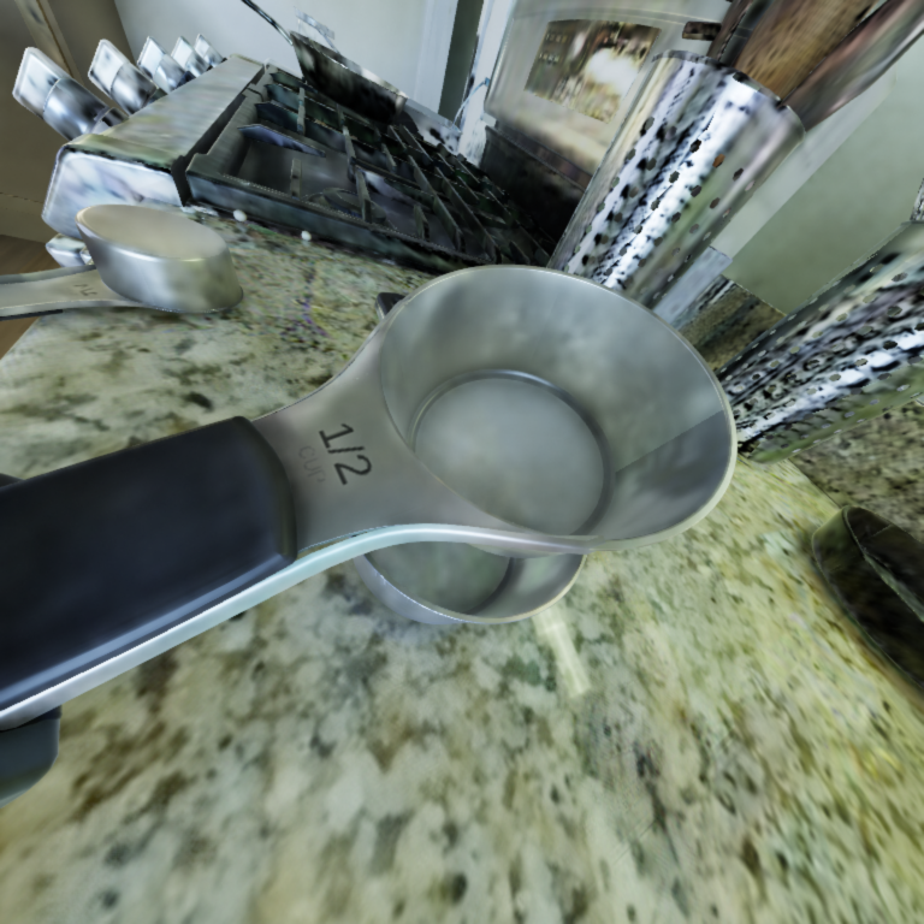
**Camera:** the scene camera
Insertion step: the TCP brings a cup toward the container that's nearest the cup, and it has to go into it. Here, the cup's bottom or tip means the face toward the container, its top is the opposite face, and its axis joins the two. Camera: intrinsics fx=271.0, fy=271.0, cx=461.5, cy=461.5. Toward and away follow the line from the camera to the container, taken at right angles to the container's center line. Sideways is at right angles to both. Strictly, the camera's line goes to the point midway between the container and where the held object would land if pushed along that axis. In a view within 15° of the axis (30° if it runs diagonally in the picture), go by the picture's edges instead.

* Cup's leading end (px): (510, 450)
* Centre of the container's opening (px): (478, 473)
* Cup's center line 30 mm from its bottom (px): (548, 381)
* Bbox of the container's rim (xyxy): [341, 387, 586, 615]
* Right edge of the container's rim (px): (583, 553)
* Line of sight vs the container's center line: 41 degrees
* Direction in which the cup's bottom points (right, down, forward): [-0.11, 0.46, 0.88]
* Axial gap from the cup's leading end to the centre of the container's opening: 0.0122 m
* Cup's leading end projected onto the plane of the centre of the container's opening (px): (494, 471)
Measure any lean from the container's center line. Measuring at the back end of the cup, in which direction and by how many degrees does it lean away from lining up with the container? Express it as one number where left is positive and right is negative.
+6°
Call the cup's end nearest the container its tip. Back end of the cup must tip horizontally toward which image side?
Right
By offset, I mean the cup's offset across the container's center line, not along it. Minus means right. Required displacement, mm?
3.7 mm
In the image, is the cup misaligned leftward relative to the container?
No
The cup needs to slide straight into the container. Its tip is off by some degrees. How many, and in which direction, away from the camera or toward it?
15 degrees, away from the camera.
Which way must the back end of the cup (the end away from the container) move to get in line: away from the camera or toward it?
Away from the camera
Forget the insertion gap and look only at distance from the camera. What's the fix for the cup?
Move it toward the camera.
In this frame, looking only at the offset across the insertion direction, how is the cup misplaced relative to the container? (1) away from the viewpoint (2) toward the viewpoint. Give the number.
1
